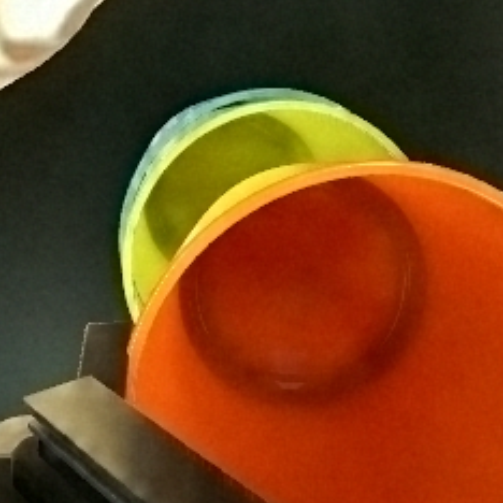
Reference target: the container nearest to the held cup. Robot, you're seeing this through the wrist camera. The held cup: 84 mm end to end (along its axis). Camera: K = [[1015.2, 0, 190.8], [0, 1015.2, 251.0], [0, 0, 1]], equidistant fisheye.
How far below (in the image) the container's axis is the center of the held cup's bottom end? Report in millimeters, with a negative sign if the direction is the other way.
+3

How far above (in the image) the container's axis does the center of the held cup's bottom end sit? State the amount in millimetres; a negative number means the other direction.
-3

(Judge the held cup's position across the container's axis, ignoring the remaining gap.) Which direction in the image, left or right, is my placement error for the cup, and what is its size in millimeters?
Right, 2 mm

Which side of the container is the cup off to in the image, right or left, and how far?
Right, 2 mm

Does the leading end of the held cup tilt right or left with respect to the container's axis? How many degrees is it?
Right, 5°

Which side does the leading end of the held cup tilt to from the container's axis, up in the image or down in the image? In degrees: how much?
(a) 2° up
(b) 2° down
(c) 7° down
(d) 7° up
b

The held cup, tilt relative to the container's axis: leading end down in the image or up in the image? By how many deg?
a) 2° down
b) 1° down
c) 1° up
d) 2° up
a
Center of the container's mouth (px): [284, 262]
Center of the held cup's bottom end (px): [301, 284]
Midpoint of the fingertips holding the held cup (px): [347, 354]
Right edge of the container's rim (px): [430, 257]
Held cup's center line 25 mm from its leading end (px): [317, 312]
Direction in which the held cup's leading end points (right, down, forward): [-0.03, -0.20, 0.98]
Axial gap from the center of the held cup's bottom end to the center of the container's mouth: 9 mm
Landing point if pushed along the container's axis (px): [293, 273]
